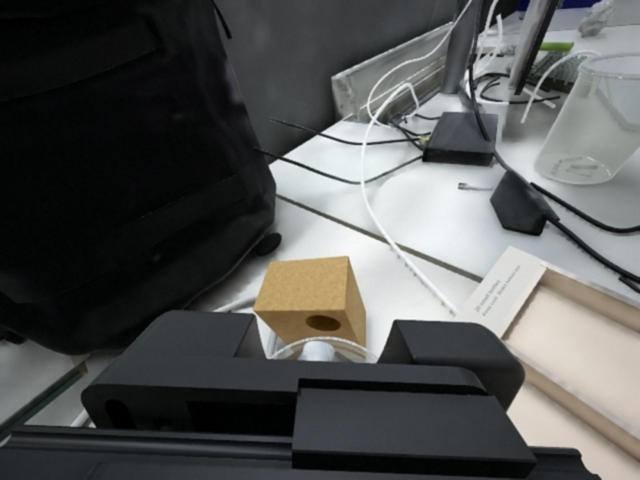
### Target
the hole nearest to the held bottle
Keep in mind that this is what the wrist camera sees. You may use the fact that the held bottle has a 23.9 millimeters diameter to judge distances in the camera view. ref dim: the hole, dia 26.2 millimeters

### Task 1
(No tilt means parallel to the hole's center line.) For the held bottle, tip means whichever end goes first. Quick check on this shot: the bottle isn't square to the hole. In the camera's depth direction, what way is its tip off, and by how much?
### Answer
Away from the camera, 7°

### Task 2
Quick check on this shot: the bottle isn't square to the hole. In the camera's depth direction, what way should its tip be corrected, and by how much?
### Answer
Toward the camera, 7°
